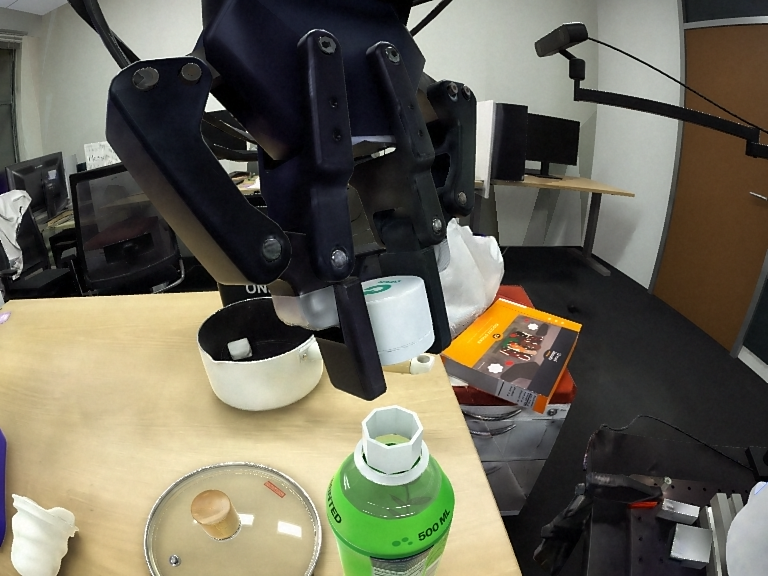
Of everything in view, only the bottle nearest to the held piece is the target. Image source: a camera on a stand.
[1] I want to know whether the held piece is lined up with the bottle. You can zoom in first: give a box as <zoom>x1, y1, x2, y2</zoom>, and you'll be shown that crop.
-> <zoom>230, 220, 460, 450</zoom>
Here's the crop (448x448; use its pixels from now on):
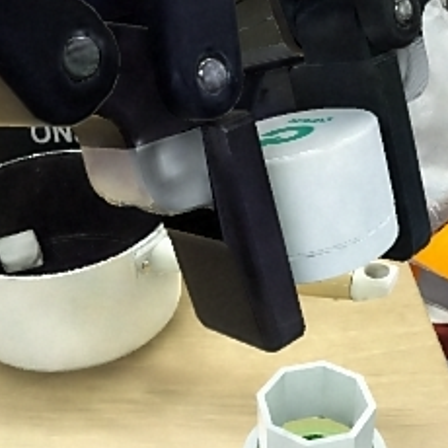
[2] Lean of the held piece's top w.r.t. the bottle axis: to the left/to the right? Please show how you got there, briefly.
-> Lower end at (314, 245)
20 mm back along its center line: (289, 135)
If it were straight, that would be at (315, 141)
The difference has a component of 26.6 px to the left
At about 6.17 px/mm, that's 26.6 / 6.17 = 4.3 mm
Its top leans asin(4.3 / 20) = 12° that way, so its lower end points to the right
Answer: left
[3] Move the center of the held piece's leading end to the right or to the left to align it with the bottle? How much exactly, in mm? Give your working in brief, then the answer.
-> Lower end at (314, 245), bottle at (315, 400)
Gap along the axis ≈ 39.1 mm
Pushed straight on, it lands at (311, 400)
Its miss has a component of 4.3 px to the left
Scale that way ≈ 4.88 px/mm
Offset = 4.3 / 4.88 = 0.9 mm
Answer: 0.9 mm right
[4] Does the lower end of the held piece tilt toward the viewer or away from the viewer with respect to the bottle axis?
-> toward
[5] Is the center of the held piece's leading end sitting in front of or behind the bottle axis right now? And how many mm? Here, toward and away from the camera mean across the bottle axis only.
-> 0.1 mm behind
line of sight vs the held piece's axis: 67 degrees
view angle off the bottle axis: 43 degrees
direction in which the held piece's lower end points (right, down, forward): [0.21, 0.95, 0.23]
